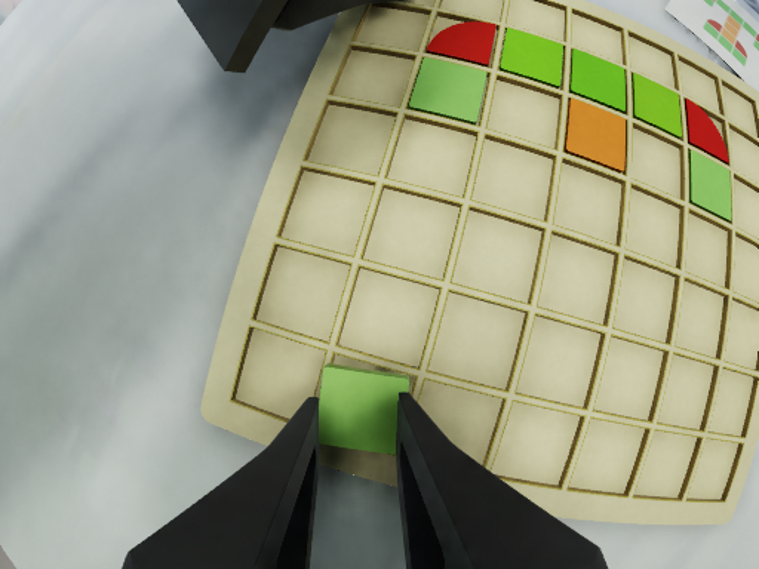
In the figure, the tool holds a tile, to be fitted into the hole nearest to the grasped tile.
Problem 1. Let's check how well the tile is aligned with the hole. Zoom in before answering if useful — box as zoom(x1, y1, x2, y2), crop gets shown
zoom(290, 300, 490, 500)
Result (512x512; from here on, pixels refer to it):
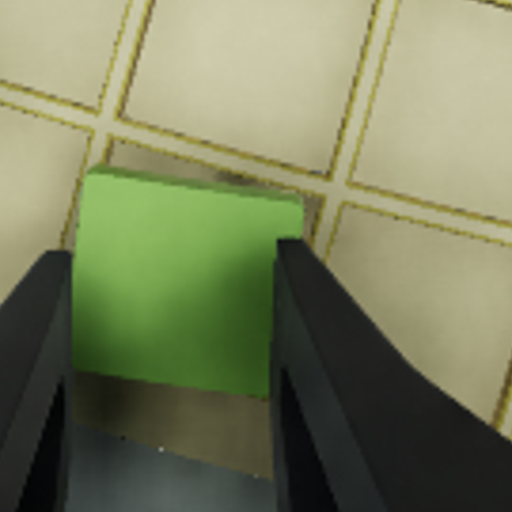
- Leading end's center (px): [181, 278]
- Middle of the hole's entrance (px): [187, 269]
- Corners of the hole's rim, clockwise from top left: [111, 138], [322, 198], [263, 396], [56, 334]
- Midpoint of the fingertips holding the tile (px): [171, 285]
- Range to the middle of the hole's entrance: 12.4 cm
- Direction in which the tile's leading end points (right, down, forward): [0.01, -0.07, 1.00]
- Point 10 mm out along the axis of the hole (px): [178, 284]
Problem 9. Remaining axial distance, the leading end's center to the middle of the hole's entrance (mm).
Unclear when looking along the axis: about 0 to 14 mm. A side view would settle it.
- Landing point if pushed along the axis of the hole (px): [185, 271]
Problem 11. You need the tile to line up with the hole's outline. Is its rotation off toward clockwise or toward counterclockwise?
It's off toward counterclockwise.
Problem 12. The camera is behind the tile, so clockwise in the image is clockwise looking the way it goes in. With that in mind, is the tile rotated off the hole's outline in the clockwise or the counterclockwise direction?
It's rotated off in the counterclockwise direction.
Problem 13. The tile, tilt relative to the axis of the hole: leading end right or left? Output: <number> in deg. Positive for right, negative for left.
-3
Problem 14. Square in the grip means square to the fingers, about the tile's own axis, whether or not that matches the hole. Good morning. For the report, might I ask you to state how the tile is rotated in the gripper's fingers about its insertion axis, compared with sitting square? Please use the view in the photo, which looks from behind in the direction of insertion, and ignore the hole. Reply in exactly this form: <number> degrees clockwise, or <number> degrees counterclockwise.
7 degrees clockwise
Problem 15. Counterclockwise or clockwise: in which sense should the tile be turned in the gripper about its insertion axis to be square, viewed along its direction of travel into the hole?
Counterclockwise
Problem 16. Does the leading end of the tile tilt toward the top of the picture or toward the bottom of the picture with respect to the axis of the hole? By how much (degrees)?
Up, 12°
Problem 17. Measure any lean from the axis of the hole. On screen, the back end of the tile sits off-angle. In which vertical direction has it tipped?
Down
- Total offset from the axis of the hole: 0 mm
